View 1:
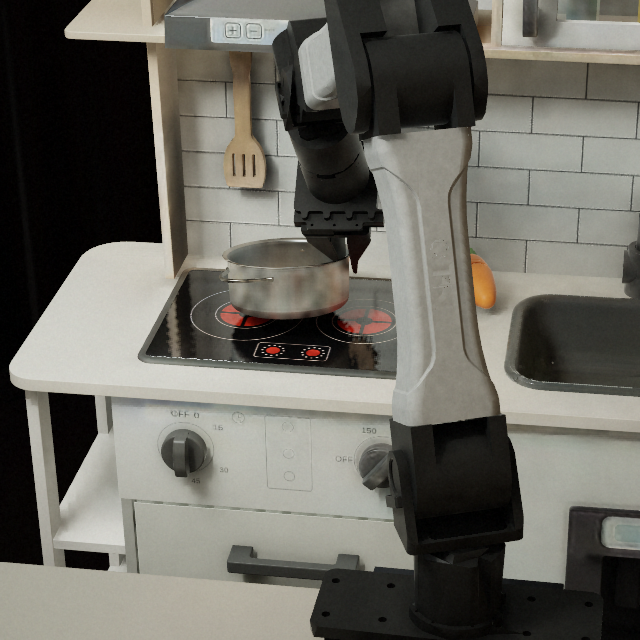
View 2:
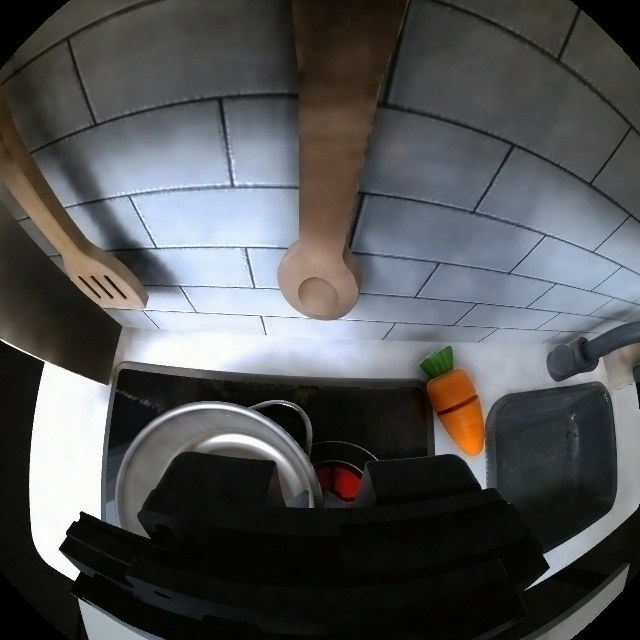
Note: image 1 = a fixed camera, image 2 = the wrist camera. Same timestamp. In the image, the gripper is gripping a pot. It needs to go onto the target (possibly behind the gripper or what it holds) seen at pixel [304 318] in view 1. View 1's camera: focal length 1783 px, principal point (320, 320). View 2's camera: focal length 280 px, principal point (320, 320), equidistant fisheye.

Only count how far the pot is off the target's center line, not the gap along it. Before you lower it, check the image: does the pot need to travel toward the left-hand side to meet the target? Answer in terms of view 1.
No
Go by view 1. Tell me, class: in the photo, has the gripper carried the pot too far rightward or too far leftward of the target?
It has carried it too far leftward.
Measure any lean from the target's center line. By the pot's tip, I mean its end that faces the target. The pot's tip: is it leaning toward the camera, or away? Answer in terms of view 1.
toward
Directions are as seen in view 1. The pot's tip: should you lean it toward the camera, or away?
away
